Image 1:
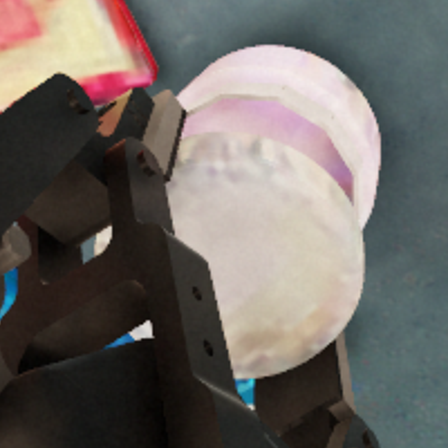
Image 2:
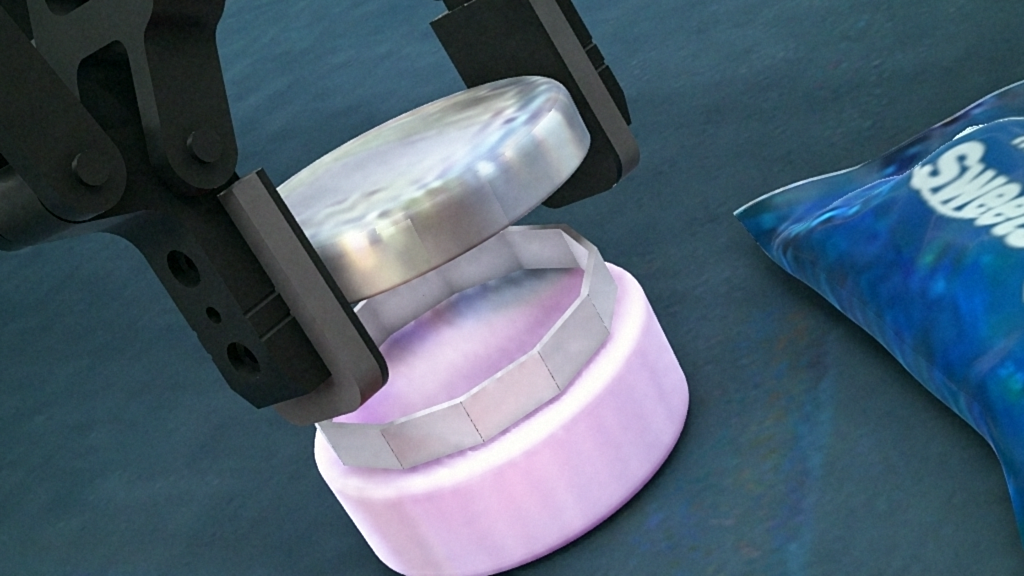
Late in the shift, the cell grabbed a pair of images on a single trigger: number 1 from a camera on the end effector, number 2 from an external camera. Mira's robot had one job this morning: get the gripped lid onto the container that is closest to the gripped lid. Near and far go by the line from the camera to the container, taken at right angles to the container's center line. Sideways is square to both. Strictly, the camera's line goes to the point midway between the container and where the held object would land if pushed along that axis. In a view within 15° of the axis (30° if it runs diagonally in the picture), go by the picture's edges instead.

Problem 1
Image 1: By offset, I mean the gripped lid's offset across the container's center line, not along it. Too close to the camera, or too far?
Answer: Too far.

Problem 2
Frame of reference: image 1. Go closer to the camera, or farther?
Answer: Closer.

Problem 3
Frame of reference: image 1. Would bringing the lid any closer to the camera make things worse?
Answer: No

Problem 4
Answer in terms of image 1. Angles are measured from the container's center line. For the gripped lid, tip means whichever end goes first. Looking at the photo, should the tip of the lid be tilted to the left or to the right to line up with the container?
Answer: To the right.
